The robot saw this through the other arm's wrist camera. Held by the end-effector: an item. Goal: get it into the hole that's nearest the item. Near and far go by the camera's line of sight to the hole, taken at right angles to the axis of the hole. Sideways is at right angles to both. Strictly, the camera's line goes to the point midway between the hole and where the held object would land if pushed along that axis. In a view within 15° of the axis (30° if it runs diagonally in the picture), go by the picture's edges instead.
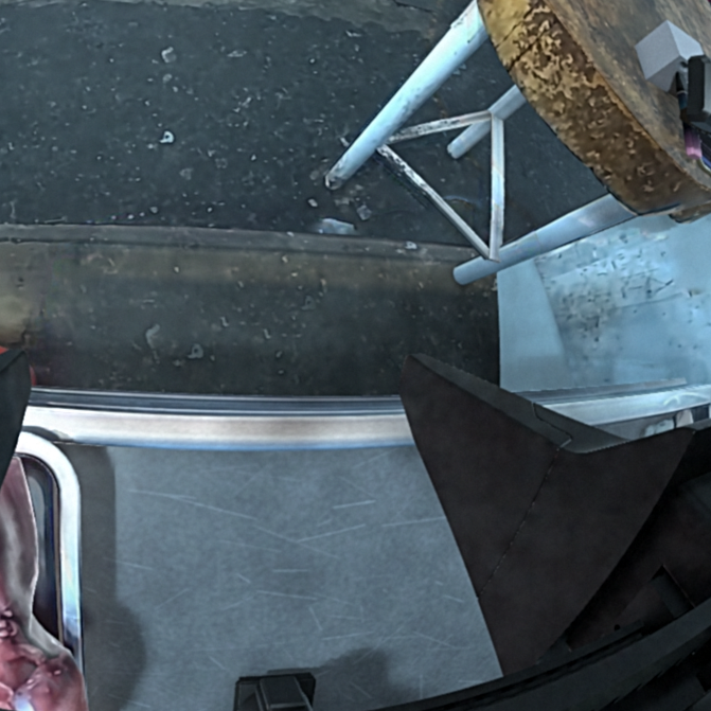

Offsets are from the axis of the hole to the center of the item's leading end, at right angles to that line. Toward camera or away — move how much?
9.6 mm toward the camera.
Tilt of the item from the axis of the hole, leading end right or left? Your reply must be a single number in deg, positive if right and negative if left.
6
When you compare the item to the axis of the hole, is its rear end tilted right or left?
left
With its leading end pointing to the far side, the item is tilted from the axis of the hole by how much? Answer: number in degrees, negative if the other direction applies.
-4
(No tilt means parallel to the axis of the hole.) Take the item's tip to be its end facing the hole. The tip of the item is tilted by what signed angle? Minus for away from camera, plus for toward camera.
+4°
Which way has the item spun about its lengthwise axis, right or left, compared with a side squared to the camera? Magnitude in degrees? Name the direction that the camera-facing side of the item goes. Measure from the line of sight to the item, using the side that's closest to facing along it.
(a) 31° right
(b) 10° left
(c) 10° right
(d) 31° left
d
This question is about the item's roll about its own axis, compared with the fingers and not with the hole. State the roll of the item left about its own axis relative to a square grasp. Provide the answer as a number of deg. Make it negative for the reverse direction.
-1
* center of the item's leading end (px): (679, 73)
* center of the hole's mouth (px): (683, 66)
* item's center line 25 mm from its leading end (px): (683, 93)
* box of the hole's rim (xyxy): [675, 61, 691, 72]
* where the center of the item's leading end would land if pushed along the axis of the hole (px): (679, 73)
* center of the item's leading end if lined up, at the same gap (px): (683, 67)
